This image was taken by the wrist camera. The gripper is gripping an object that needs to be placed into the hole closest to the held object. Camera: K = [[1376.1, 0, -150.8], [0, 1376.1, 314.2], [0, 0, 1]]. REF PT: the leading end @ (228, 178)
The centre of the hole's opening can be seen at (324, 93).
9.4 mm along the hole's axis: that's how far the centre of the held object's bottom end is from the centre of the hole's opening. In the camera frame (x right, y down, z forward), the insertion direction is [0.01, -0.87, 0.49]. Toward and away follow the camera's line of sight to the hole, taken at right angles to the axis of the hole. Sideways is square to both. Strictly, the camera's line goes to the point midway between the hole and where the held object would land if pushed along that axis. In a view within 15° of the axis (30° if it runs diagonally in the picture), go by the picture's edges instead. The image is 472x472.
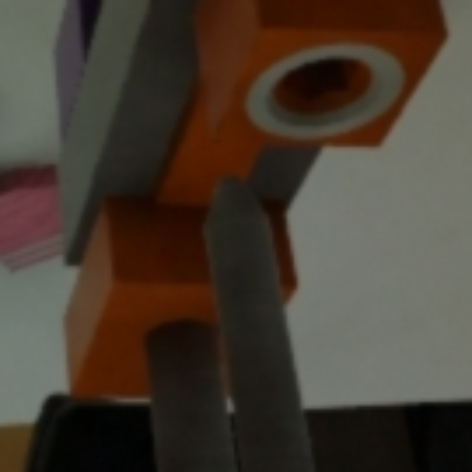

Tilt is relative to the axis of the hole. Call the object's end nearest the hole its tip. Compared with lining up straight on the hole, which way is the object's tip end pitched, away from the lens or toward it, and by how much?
Toward the lens, 3.7°
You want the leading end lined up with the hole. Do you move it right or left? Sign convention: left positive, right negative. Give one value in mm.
-10.1
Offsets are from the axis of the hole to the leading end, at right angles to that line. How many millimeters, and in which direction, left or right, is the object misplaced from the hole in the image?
10.1 mm, left
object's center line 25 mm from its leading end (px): (269, 419)
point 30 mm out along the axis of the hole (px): (377, 362)
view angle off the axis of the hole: 53.9 deg
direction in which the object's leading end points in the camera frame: [-0.03, -0.90, 0.44]
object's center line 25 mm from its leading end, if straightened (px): (263, 413)
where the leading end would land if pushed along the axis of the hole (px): (216, 101)
